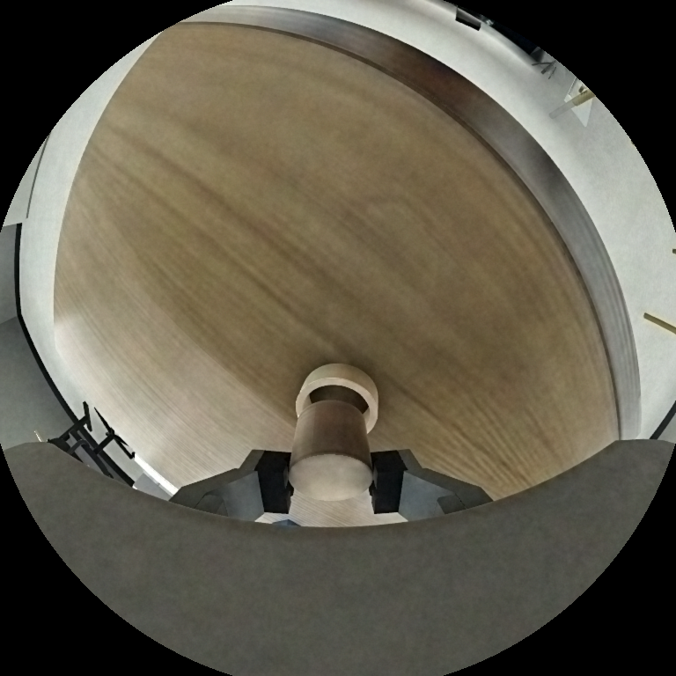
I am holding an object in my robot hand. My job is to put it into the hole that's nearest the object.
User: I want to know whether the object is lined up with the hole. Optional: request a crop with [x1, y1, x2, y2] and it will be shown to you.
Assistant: [240, 360, 420, 540]
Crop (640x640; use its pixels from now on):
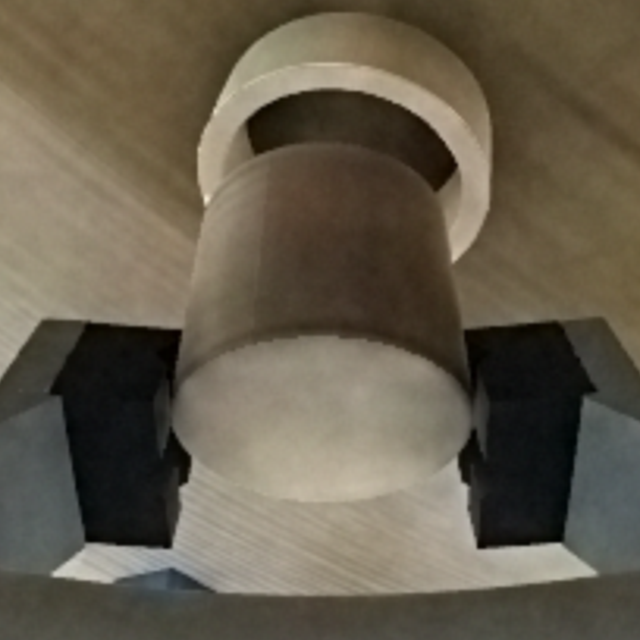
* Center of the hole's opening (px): x=341, y=191
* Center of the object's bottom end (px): x=324, y=234
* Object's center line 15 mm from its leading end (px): x=323, y=327
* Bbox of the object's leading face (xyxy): [203, 138, 446, 315]
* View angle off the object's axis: 42.4°
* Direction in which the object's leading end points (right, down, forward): [-0.01, -0.37, 0.93]
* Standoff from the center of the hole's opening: 13.8 mm
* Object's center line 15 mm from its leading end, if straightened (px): x=303, y=325
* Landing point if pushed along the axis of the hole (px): x=340, y=166

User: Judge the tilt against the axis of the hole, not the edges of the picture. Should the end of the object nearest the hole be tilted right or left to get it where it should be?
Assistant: right

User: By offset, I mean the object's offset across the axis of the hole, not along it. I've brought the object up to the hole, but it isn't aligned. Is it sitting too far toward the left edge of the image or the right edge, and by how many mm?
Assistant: The left edge, 0.9 mm

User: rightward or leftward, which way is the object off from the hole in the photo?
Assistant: leftward

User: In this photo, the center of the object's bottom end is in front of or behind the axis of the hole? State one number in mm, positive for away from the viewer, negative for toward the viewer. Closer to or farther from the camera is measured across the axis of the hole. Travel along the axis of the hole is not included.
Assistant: -4.1
